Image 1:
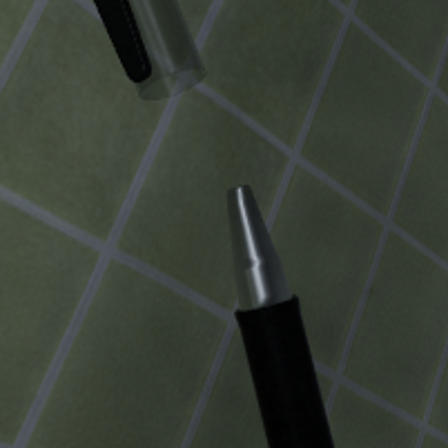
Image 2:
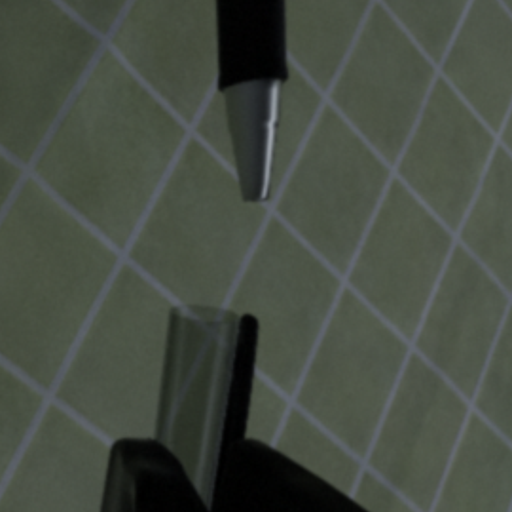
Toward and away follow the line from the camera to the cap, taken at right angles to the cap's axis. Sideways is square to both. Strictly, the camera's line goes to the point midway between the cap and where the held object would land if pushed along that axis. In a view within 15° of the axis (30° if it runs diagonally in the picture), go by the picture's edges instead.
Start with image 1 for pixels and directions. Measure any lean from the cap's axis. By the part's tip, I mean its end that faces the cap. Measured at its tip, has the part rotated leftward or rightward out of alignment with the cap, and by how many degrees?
Rightward, 8°

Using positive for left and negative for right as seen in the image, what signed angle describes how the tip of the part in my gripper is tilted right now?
-8°

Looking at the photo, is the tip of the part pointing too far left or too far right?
It's pointing too far right.

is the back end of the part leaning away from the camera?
yes

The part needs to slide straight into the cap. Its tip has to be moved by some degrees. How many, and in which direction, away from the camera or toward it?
10 degrees, away from the camera.

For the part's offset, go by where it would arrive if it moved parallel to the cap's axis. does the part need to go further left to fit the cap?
yes

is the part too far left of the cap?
no

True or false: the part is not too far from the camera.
True

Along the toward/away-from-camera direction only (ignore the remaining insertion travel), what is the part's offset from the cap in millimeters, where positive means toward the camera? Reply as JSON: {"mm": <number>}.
{"mm": 4.7}
